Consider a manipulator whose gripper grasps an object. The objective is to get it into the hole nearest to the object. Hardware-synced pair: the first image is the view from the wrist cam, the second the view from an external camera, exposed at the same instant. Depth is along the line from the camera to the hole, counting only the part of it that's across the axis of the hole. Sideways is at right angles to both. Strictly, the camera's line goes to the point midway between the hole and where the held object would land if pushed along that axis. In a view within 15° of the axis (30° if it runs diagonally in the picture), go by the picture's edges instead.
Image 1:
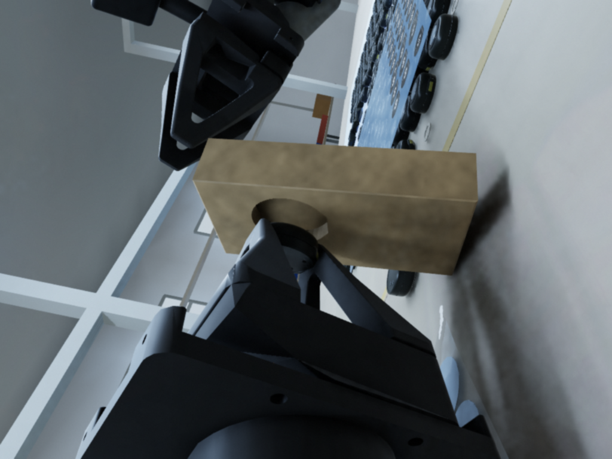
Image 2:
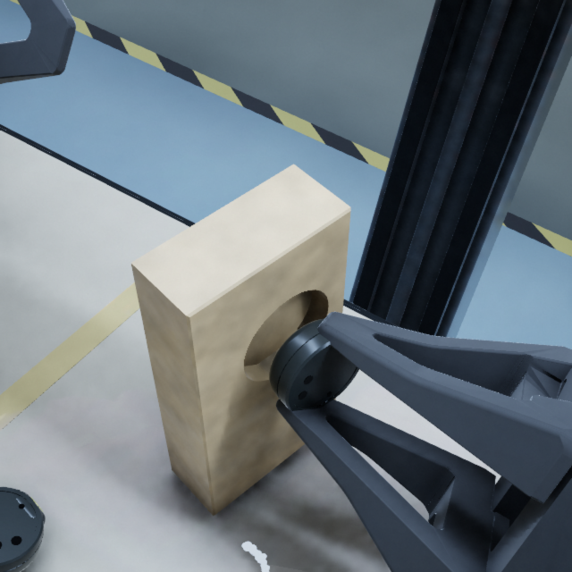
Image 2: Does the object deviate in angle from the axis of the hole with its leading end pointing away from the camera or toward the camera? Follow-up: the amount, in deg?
5.2° away

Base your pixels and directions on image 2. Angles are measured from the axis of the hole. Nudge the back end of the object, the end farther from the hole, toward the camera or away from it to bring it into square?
Away from it

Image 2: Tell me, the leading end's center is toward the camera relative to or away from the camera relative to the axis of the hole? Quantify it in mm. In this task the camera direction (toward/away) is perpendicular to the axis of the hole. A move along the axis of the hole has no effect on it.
0.4 mm away

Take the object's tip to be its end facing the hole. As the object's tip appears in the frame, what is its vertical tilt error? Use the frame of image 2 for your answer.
Tip tilted up

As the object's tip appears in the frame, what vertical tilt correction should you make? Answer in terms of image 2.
Tip tilted down
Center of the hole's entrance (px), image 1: (290, 222)
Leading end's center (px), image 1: (288, 233)
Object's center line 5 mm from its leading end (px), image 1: (285, 243)
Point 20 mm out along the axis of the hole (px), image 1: (281, 260)
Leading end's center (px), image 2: (301, 350)
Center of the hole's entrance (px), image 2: (287, 337)
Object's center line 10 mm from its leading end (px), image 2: (321, 370)
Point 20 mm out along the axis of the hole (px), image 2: (332, 377)
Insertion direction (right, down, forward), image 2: [-0.67, -0.57, 0.48]
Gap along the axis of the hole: 6.3 mm
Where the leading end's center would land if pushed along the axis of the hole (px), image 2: (287, 337)
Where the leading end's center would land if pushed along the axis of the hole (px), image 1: (291, 222)
